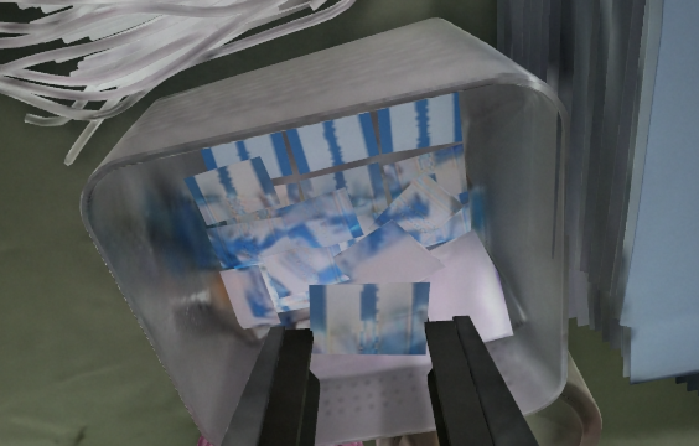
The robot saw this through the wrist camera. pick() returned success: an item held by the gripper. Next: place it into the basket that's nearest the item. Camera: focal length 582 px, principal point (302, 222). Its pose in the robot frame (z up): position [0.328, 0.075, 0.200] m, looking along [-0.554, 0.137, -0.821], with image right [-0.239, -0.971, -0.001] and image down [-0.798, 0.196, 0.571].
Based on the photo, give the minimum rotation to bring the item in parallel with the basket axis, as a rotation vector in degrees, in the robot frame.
[-1, -10, 0]

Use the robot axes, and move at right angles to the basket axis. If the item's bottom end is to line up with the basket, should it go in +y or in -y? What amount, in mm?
+y, 6.8 mm

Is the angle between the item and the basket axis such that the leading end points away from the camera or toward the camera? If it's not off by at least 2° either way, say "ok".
away

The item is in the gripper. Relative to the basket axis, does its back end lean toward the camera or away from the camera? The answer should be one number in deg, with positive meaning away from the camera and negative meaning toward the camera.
-9.6

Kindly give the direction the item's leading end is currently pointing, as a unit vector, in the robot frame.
[-0.17, 0.02, -0.99]

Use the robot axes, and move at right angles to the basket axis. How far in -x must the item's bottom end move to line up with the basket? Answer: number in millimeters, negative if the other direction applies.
+17.3

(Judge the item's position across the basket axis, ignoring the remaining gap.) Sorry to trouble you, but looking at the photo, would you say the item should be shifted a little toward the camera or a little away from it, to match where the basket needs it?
away

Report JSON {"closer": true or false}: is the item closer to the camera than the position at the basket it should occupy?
{"closer": true}
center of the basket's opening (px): (350, 311)
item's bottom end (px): (367, 314)
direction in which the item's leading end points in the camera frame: [0.02, -0.43, 0.90]
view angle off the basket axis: 43.6°
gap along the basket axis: 20.7 mm
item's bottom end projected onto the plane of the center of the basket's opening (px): (361, 266)
